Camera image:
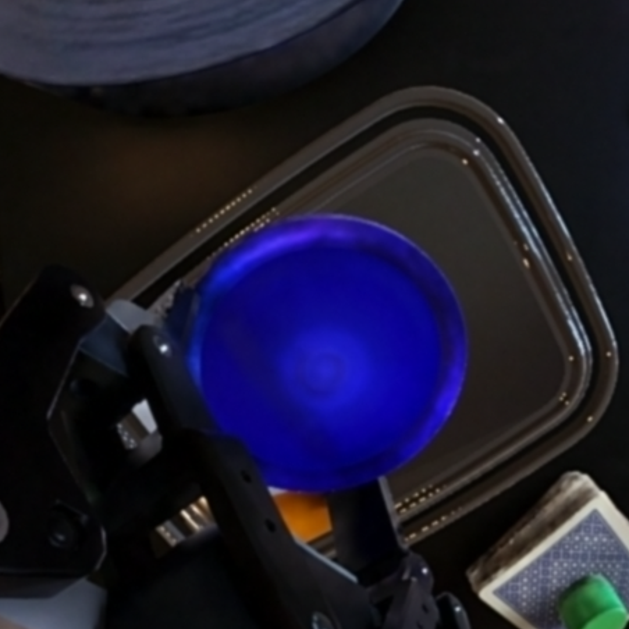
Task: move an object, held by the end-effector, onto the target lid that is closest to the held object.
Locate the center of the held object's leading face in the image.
(321, 363)
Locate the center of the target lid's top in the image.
(341, 386)
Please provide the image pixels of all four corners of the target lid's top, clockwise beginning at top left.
(80, 383), (446, 121), (587, 386), (254, 581)
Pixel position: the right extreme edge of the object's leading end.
(460, 338)
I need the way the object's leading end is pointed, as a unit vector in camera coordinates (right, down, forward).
[-0.06, -0.42, 0.91]
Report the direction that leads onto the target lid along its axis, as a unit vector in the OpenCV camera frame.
[0.06, -0.32, 0.95]
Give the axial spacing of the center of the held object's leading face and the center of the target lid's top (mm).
11.7
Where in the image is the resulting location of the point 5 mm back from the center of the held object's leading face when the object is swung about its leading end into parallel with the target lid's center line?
(322, 368)
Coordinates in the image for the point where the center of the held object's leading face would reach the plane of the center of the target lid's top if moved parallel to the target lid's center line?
(320, 352)
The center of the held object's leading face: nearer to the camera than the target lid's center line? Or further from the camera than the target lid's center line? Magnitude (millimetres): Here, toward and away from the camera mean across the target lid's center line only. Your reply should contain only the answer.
12.7 mm nearer
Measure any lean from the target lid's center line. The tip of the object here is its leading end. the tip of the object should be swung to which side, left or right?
right
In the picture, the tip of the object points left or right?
left
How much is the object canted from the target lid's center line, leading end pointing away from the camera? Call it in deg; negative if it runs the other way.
-7
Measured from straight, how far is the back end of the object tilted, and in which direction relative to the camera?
7°, away from the camera
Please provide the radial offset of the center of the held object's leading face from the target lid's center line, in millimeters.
13.7
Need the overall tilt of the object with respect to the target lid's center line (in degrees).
9
